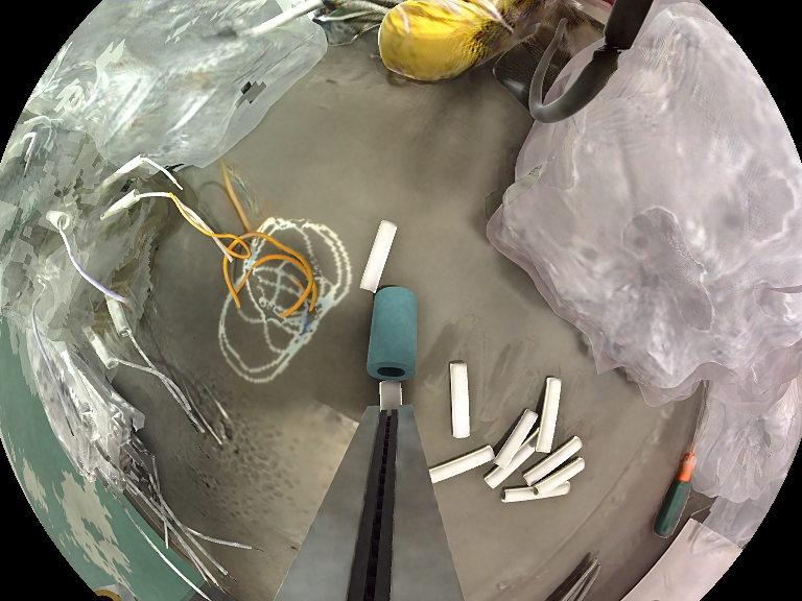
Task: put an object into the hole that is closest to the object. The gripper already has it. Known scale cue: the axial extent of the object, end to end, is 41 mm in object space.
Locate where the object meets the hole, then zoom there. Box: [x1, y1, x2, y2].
[330, 330, 440, 440]
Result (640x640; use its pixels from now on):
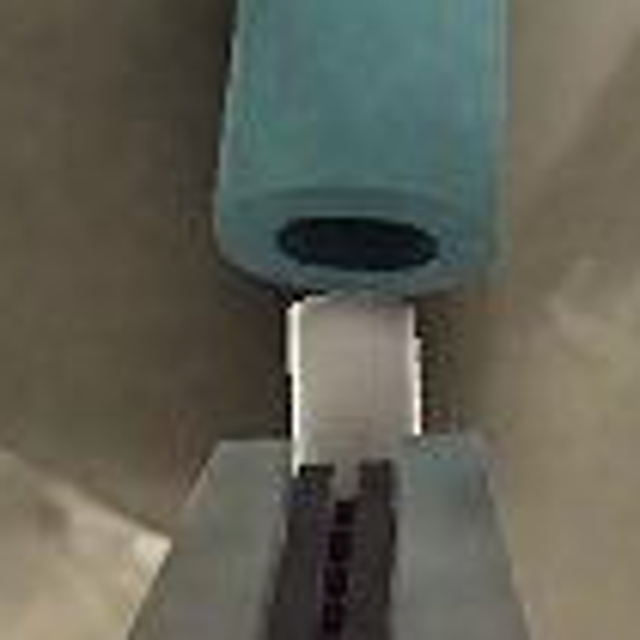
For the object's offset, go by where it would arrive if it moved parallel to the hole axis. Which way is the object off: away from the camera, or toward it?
away
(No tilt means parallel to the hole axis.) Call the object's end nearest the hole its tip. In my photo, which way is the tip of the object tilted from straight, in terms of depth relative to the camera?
Toward the camera
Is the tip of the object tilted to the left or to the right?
The tip is tilted to the left.
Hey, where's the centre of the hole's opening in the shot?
(356, 245)
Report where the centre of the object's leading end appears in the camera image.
(351, 304)
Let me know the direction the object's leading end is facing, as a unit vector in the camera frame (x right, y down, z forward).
[-0.05, -0.85, 0.52]
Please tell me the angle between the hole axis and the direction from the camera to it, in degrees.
67
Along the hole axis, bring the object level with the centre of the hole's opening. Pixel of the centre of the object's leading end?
(355, 254)
